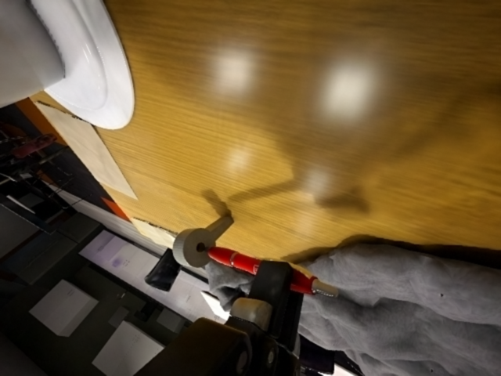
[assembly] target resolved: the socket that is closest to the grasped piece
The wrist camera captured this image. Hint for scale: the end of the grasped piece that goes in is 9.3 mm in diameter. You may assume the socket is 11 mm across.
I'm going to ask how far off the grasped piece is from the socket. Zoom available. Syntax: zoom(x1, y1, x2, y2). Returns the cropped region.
zoom(150, 200, 250, 300)
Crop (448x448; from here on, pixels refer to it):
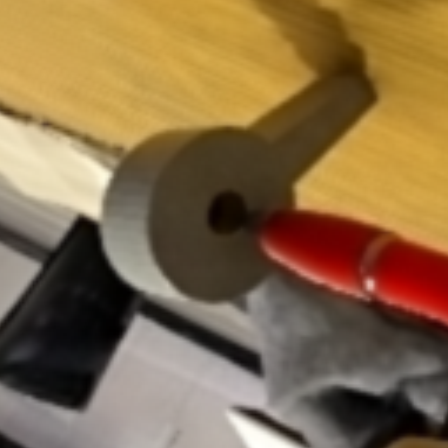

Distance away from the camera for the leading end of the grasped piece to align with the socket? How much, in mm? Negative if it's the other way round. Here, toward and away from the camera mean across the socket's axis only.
2.0

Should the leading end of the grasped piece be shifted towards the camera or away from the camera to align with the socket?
Away

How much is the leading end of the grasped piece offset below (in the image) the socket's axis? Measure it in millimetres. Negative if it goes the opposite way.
1.3

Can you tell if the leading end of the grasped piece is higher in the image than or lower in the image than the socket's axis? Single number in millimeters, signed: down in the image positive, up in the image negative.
1.3

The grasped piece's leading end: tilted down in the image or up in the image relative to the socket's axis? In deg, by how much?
Up, 6°

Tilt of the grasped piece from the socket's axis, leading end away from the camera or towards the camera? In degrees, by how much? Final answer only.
Away, 3°

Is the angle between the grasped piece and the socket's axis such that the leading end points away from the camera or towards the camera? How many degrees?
Away, 3°

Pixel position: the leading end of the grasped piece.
(247, 221)

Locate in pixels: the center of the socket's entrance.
(227, 213)

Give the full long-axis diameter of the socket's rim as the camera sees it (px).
47 px

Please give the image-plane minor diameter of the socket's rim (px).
38 px

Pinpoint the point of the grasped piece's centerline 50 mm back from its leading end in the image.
(380, 264)

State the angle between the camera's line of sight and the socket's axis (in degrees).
33°

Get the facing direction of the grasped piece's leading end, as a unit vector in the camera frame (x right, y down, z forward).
[-0.68, 0.07, 0.73]

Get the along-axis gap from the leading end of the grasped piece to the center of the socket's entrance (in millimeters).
11.9 mm

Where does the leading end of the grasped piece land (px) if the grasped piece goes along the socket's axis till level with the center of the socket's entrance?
(219, 218)

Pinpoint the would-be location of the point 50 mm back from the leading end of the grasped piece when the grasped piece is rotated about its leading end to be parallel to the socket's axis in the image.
(395, 234)
